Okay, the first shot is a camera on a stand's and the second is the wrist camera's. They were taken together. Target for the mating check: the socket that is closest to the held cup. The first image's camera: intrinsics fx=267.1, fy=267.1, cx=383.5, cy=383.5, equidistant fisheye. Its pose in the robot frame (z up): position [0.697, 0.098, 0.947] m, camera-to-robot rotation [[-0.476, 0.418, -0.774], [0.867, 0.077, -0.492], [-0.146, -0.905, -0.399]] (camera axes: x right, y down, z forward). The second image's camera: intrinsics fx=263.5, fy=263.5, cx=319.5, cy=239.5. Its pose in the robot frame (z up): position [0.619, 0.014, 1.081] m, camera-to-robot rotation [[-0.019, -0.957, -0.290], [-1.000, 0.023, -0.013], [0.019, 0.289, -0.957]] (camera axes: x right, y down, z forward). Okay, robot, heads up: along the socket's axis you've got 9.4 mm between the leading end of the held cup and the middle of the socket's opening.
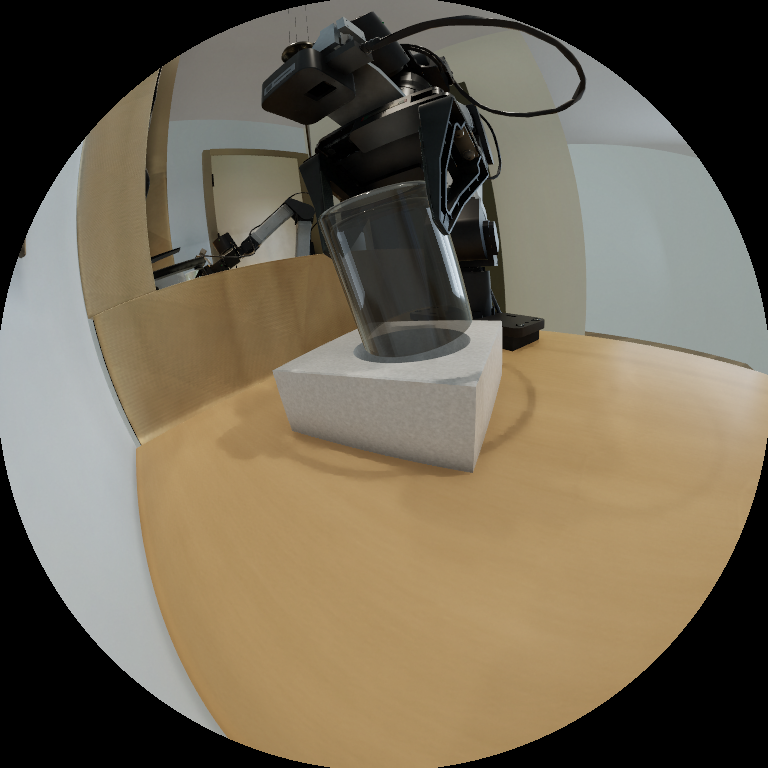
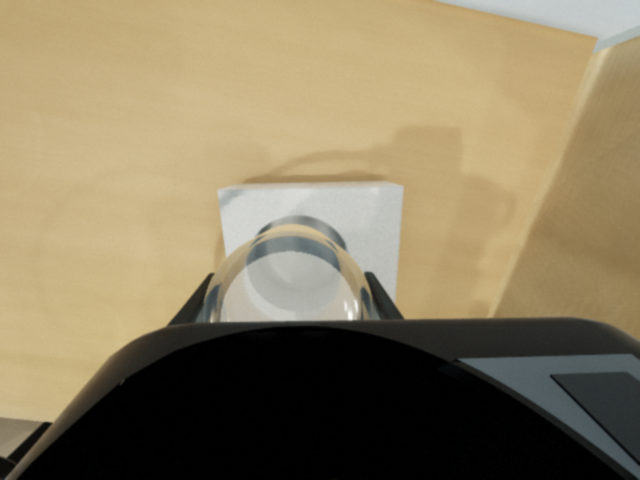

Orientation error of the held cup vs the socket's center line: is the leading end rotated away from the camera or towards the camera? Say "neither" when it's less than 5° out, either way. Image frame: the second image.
Away
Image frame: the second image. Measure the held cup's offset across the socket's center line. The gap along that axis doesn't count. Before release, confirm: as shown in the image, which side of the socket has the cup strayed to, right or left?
Left
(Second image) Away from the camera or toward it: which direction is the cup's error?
Away from the camera.
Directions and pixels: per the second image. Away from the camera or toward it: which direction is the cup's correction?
Toward the camera.
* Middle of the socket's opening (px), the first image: (411, 342)
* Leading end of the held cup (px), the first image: (416, 327)
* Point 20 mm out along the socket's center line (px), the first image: (407, 312)
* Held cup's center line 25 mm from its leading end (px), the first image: (405, 291)
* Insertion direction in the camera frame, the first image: [0.15, 0.91, 0.40]
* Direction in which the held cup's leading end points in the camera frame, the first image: [0.32, 0.79, 0.53]
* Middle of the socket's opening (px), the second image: (298, 266)
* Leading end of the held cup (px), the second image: (292, 275)
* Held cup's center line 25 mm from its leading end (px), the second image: (292, 283)
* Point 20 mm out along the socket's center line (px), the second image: (296, 277)
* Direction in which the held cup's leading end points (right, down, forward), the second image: [-0.09, -0.06, 0.99]
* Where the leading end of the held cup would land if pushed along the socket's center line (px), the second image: (293, 270)
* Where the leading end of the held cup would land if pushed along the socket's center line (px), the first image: (418, 340)
